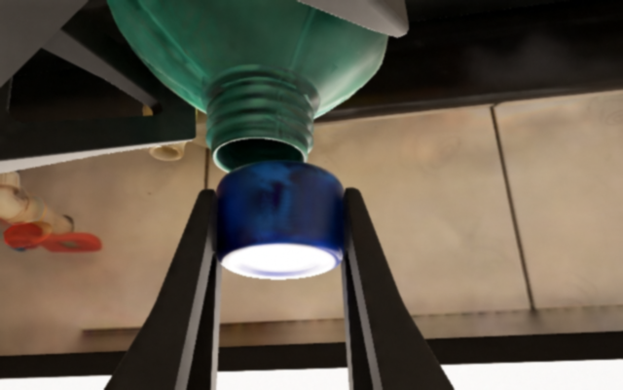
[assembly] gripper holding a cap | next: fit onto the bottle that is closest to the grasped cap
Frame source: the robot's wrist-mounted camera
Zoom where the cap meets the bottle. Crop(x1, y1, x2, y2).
crop(170, 80, 400, 310)
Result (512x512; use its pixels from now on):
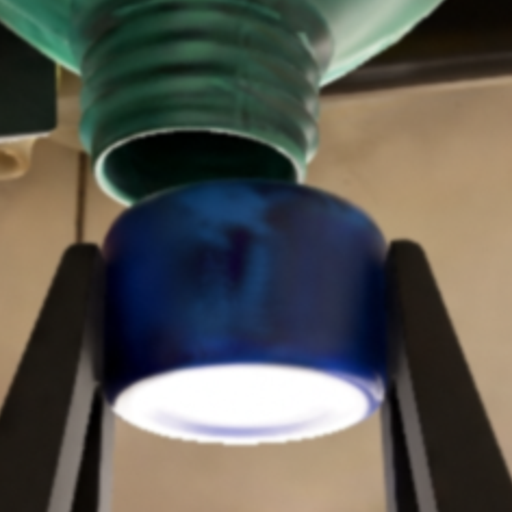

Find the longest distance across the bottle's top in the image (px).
217

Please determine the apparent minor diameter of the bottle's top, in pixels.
96

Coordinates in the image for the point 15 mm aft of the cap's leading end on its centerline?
(246, 364)

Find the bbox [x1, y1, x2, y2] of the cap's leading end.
[102, 176, 387, 305]

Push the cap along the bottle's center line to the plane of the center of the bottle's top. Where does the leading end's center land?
(246, 176)

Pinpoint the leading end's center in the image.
(246, 249)

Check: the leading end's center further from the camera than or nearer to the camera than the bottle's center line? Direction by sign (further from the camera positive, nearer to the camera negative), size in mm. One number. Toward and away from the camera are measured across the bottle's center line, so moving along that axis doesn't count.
-0.6

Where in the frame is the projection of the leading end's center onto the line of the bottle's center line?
(197, 250)

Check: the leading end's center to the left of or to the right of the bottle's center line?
Right

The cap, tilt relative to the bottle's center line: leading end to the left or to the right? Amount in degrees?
0°

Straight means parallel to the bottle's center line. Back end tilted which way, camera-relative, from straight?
Toward the camera.

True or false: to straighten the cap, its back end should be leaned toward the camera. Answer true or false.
false

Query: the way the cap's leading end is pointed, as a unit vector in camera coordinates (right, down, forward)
[-0.03, -0.90, 0.44]
